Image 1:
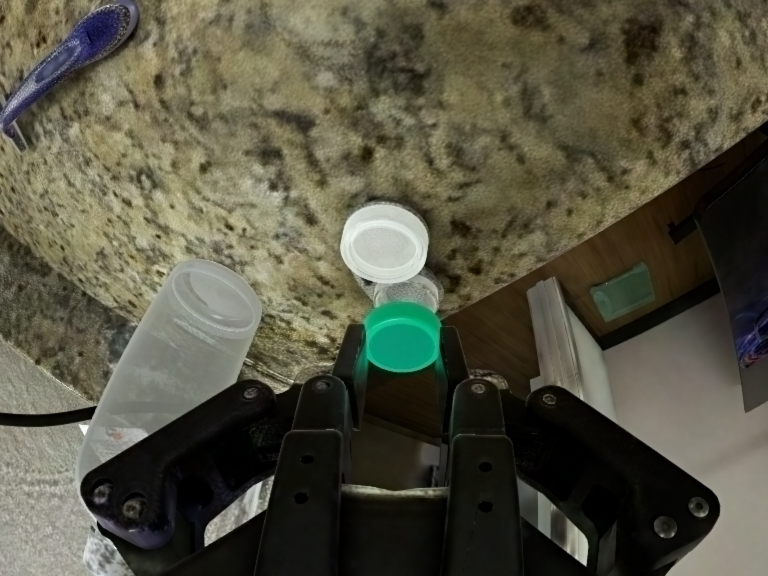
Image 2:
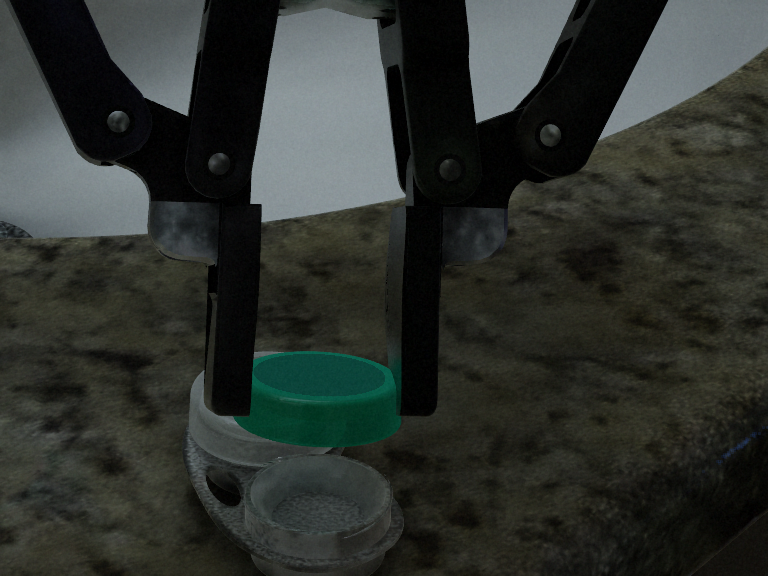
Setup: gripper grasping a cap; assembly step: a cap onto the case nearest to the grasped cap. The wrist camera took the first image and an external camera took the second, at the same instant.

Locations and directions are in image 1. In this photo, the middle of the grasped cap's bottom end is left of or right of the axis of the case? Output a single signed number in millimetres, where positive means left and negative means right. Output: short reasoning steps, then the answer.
Leading end at (402, 332), case at (405, 304)
Gap along the axis ≈ 15.1 mm
Pushed straight on, it lands at (405, 302)
Its miss has a component of 0.5 px left
Scale that way ≈ 2.39 px/mm
Offset = 0.5 / 2.39 = 0.2 mm
Answer: 0.2
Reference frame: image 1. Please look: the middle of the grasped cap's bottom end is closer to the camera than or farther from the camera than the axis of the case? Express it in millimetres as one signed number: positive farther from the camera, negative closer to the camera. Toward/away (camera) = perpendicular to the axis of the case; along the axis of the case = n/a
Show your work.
Image 1: leading end at (402, 332), case at (405, 304)
Image 2: leading end at (316, 418), case at (317, 492)
Let g be the gap along the axis, d the offset away from image 1's camera, and s the offset to the right in image 1
s ≈ -0.2 mm
In image 1 it looks 10.7 mm out along the axis: 0.78 g + 0.62 d = 10.7
In image 2 it looks 13.5 mm out along the axis: 0.83 g - 0.55 d + 0.01 s = 13.5
Solving: g = 15.1 mm, d = -1.7 mm
Answer: -1.7
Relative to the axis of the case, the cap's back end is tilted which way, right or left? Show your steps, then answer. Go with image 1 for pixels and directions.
Leading end at (402, 332)
10 mm back along its center line: (401, 351)
If it were straight, that would be at (399, 354)
The difference has a component of 1.5 px right
At about 2.71 px/mm, that's 1.5 / 2.71 = 0.6 mm
Its back end leans asin(0.6 / 10) = 3° that way, so its leading end points left
Answer: right
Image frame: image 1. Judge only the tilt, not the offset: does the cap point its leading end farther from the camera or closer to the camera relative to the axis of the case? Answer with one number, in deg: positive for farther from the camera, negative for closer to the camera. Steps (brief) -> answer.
If it were straight, the cap would be seen about 56° from end-on
It's seen about 44° from end-on
Its back end leans 56 - 44 = 12° closer to the camera, so its leading end points farther from the camera
Answer: 12
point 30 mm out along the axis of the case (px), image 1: (399, 368)
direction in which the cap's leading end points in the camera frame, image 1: [0.06, -0.59, 0.80]
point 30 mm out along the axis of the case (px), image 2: (318, 353)
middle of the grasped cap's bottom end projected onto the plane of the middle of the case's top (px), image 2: (316, 487)
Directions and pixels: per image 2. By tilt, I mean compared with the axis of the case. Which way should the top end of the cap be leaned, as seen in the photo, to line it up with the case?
Left
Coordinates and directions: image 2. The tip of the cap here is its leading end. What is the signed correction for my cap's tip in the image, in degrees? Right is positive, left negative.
3°
